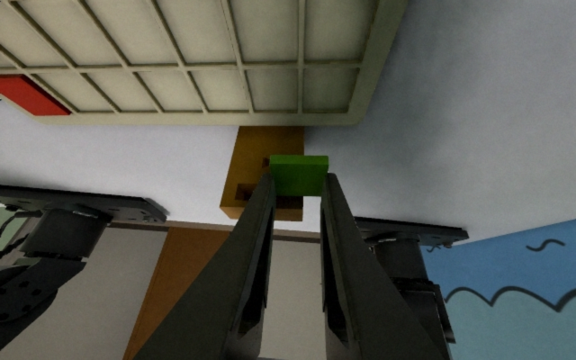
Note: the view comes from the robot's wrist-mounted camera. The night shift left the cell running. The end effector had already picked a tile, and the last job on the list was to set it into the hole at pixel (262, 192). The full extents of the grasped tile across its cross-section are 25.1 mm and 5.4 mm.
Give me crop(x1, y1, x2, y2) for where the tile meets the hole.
crop(180, 80, 400, 300)
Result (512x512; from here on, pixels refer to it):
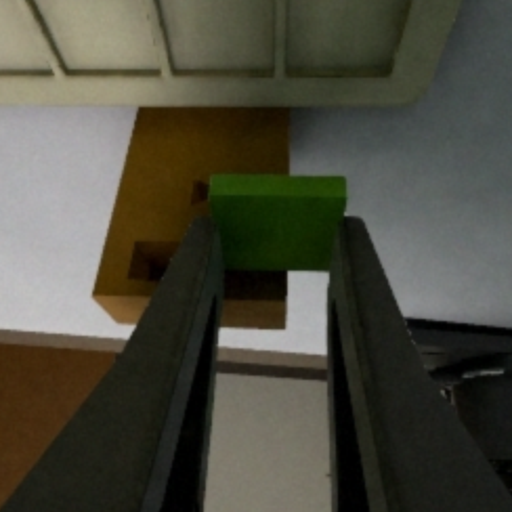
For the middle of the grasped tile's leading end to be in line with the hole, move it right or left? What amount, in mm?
left, 18.9 mm
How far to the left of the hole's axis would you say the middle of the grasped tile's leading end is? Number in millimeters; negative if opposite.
-18.9
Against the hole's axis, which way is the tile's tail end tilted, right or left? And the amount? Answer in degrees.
right, 3°
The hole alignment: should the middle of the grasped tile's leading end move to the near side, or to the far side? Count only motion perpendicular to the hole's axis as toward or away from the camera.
far side
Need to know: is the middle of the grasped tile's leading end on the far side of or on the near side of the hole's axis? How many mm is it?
near side, 6.3 mm
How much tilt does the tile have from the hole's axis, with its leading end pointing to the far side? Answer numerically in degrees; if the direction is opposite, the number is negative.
-7
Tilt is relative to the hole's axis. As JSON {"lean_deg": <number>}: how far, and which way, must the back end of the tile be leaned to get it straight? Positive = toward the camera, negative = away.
{"lean_deg": 7}
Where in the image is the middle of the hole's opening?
(193, 261)
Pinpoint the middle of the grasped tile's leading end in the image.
(276, 261)
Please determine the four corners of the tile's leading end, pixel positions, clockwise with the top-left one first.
(222, 250), (331, 252), (332, 272), (219, 269)
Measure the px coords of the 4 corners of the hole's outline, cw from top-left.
(135, 240), (257, 243), (255, 283), (126, 279)
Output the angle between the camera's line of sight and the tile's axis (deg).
34°
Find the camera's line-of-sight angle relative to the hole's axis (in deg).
28°
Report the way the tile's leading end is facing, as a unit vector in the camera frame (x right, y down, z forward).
[0.03, 0.60, 0.80]
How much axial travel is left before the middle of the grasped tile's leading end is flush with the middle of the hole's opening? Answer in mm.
4.0 mm
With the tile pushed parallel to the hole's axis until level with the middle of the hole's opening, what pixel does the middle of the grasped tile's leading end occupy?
(276, 268)
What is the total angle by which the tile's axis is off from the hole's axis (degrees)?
7°
